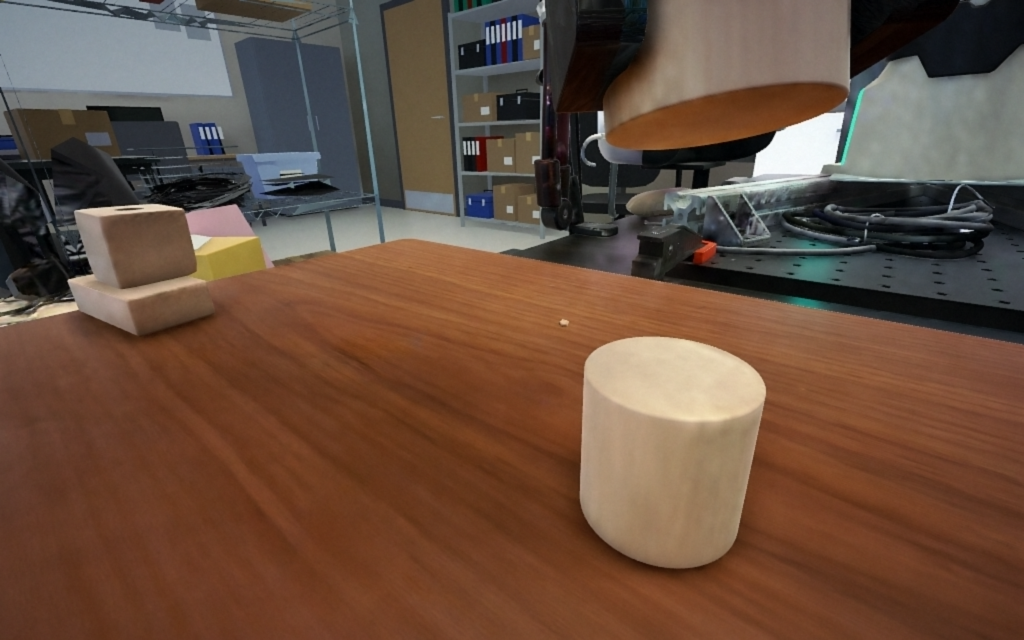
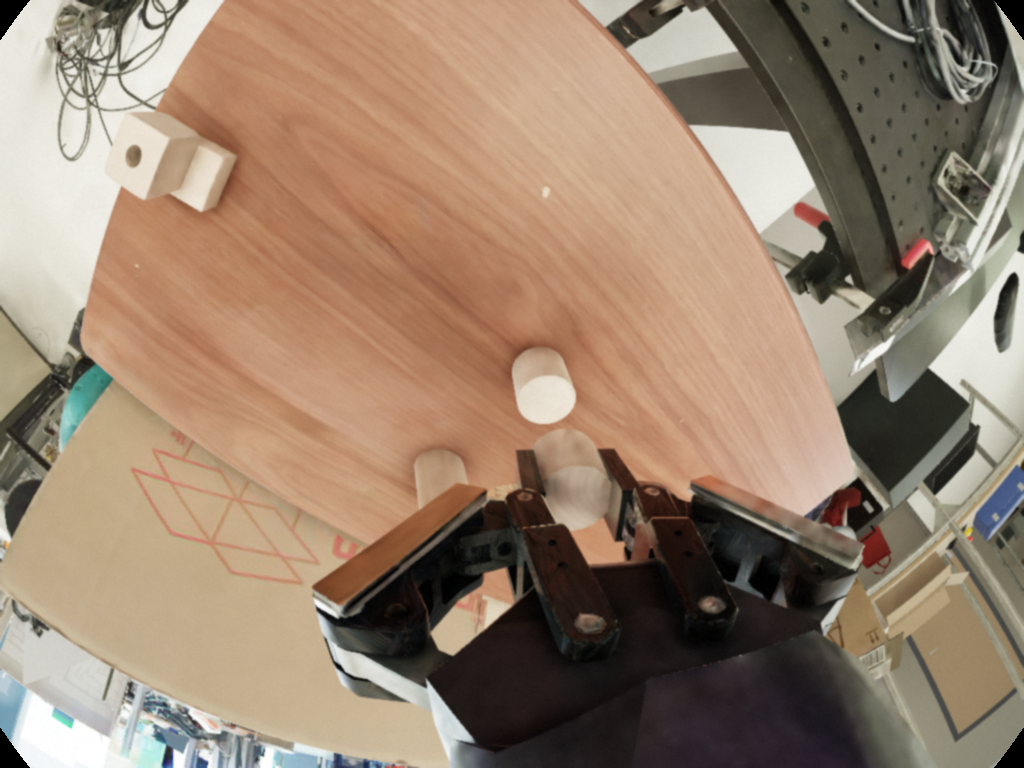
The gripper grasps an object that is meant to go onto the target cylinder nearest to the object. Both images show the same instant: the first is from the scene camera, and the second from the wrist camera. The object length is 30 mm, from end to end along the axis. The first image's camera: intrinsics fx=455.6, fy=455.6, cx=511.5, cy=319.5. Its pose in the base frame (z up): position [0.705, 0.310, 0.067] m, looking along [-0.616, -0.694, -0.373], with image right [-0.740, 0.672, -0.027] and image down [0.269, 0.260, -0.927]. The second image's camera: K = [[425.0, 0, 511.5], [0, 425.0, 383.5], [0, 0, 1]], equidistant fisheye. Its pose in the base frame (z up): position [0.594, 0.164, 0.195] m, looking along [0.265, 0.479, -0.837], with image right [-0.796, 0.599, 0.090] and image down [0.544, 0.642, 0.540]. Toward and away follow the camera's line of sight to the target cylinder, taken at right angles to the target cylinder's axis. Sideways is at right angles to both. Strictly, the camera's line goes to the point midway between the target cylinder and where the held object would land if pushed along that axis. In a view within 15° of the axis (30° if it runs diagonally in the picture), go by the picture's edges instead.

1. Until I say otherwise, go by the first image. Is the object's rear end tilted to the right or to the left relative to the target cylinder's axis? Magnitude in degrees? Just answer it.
left, 8°

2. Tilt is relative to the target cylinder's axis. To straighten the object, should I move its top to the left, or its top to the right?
Top to the right

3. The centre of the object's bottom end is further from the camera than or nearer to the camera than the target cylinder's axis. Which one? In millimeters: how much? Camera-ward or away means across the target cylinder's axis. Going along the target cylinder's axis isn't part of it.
nearer, 2 mm

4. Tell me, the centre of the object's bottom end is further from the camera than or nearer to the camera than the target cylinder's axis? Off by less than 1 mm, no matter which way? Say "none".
nearer

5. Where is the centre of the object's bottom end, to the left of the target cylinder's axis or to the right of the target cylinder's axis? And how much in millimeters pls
right, 2 mm

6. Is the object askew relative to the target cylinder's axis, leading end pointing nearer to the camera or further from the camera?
nearer

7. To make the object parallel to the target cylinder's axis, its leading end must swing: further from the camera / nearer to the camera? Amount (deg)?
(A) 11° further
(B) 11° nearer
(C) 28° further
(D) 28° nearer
A
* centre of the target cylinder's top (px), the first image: [670, 370]
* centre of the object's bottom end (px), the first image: [715, 124]
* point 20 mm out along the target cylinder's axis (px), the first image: [683, 254]
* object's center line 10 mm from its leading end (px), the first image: [713, 43]
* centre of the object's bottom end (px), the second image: [562, 459]
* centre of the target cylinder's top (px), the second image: [547, 401]
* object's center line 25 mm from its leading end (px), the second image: [573, 491]
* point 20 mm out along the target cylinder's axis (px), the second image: [554, 426]
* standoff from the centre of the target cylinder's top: 38 mm
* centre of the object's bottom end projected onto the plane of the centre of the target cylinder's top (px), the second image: [548, 405]
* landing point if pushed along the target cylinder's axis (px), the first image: [682, 378]

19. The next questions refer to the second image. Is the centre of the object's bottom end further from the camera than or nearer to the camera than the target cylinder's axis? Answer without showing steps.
further

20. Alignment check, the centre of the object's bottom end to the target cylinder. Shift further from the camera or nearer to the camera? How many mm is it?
nearer, 3 mm
